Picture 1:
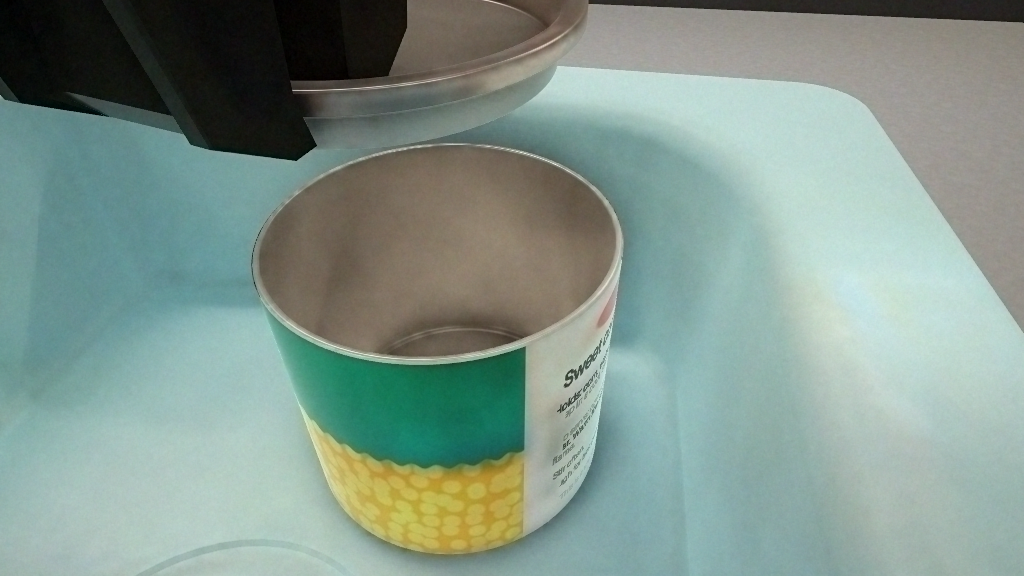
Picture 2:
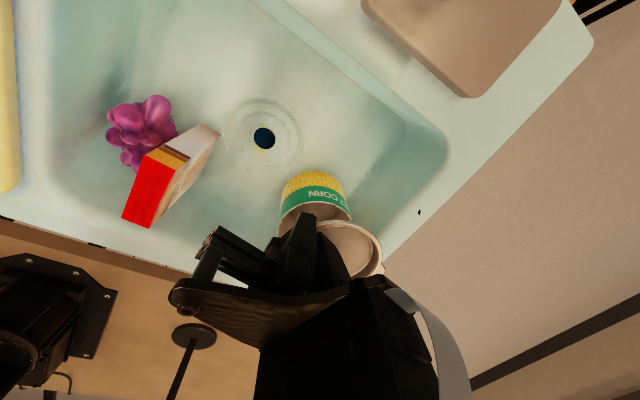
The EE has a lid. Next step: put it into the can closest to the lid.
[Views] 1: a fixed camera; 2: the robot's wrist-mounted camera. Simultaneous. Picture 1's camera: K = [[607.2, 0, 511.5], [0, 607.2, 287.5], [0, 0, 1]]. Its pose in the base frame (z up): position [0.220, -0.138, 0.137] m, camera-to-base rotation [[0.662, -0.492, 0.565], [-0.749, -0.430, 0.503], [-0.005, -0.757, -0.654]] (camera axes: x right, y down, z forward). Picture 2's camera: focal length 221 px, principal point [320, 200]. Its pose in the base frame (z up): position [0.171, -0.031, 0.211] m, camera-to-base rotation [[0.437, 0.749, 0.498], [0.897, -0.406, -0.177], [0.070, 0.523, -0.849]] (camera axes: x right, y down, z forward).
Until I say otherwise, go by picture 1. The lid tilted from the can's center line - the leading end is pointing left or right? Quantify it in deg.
0 degrees
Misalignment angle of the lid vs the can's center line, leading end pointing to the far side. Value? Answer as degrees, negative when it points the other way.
+1
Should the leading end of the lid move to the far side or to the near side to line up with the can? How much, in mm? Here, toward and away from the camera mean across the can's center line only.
Near side, 8.9 mm
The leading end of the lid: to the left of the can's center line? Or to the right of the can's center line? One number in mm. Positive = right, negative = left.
-6.9
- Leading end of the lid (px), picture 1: [374, 60]
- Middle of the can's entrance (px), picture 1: [440, 227]
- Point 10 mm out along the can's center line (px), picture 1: [435, 174]
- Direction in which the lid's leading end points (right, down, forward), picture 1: [0.01, 0.75, 0.66]
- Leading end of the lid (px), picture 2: [332, 252]
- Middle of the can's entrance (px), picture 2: [315, 234]
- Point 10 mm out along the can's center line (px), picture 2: [316, 242]
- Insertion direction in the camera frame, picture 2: [-0.07, -0.52, 0.85]
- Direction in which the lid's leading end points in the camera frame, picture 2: [-0.06, -0.52, 0.85]
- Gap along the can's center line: 25.0 mm
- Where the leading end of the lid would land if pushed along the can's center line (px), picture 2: [328, 228]
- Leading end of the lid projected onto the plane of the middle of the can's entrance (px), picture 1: [396, 203]
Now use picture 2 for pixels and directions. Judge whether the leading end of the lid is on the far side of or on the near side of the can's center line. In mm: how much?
Near side, 3.9 mm
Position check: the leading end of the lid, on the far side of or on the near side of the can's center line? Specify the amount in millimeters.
Near side, 3.9 mm
